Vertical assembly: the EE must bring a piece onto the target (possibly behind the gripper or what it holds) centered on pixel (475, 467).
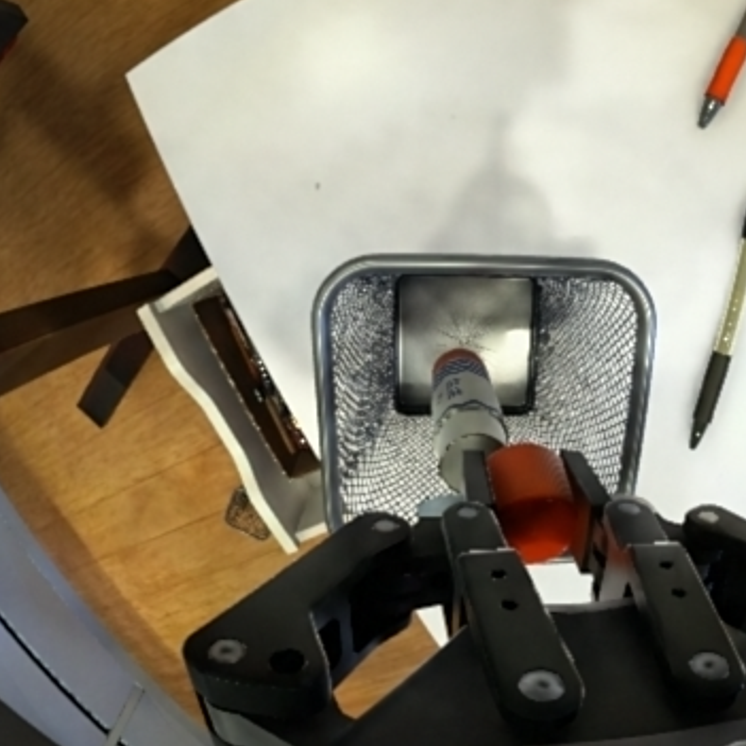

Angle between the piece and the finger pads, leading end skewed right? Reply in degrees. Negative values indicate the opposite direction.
-0.2
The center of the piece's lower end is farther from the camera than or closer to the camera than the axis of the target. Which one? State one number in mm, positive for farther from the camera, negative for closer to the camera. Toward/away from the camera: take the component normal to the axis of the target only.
4
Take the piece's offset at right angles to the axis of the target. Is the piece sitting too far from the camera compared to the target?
Yes
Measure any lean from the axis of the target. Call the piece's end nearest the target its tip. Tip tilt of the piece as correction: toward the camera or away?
As correction, the tip should be tilted 9.5° away from the camera.
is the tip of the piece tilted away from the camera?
no
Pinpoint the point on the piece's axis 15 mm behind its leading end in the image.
(528, 510)
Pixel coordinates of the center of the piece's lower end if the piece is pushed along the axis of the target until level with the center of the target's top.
(518, 468)
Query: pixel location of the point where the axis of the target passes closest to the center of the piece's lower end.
(477, 477)
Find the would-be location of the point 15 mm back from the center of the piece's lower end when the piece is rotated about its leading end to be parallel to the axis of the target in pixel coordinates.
(529, 503)
